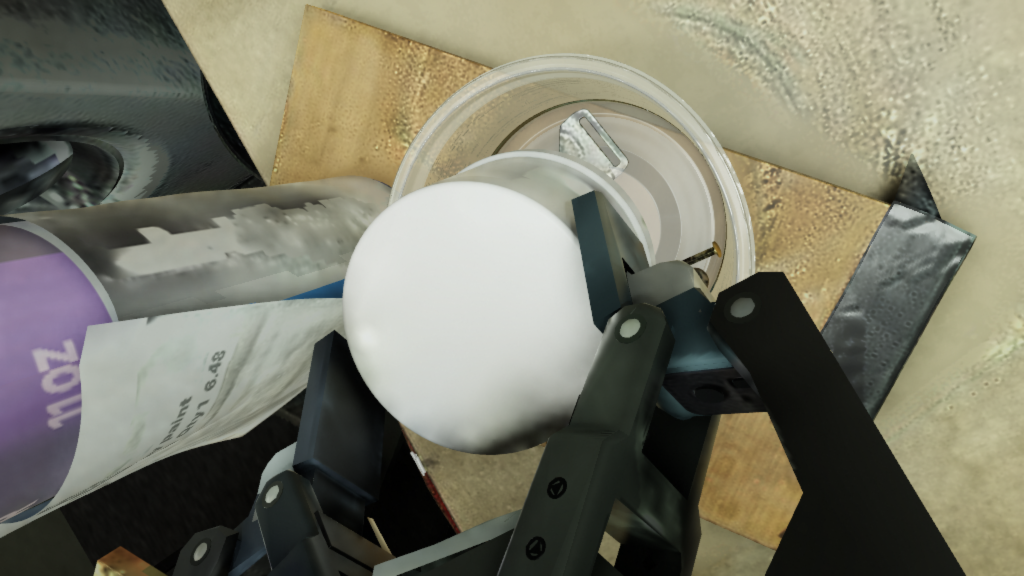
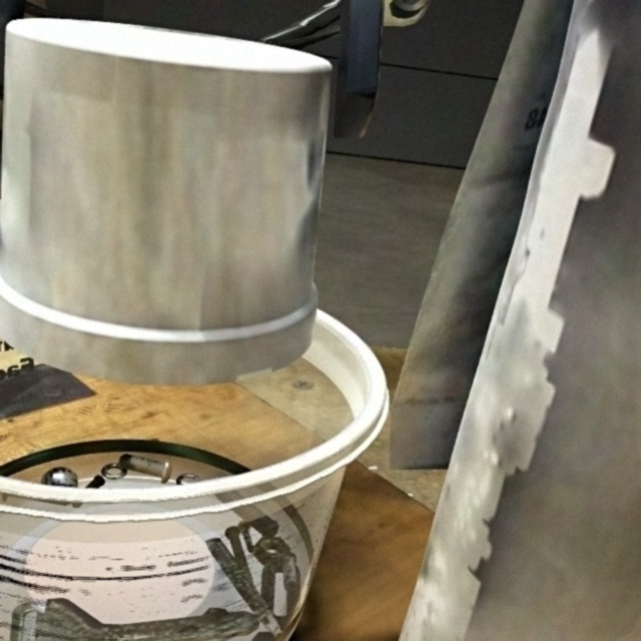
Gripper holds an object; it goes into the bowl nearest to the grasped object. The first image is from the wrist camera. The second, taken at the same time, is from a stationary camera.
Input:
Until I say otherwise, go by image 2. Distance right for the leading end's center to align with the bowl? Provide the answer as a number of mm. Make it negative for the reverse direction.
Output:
-5

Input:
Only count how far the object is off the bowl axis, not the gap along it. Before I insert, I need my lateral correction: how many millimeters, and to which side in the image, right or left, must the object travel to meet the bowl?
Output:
5 mm, left

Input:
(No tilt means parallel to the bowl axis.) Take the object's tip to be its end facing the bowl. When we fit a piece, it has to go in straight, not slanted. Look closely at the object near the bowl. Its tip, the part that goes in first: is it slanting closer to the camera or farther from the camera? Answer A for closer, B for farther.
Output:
A

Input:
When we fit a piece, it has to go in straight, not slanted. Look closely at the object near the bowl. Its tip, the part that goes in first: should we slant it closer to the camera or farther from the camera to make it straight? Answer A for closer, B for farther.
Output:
B

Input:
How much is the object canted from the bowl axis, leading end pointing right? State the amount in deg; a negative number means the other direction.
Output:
0

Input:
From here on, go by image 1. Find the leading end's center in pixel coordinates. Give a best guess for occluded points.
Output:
(535, 269)

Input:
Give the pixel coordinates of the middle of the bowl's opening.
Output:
(555, 254)

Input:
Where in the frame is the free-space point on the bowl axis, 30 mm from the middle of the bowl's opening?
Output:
(527, 272)

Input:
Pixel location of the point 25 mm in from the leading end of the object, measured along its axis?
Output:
(511, 289)

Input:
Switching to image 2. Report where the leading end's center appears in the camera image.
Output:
(158, 315)

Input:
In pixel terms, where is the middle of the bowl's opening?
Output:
(133, 351)

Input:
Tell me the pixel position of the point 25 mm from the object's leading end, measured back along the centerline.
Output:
(165, 207)

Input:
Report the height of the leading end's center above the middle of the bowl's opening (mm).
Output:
9

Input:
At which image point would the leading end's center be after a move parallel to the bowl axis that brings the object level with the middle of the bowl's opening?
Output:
(155, 351)

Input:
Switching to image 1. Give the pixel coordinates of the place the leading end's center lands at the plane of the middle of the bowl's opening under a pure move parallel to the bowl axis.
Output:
(543, 264)
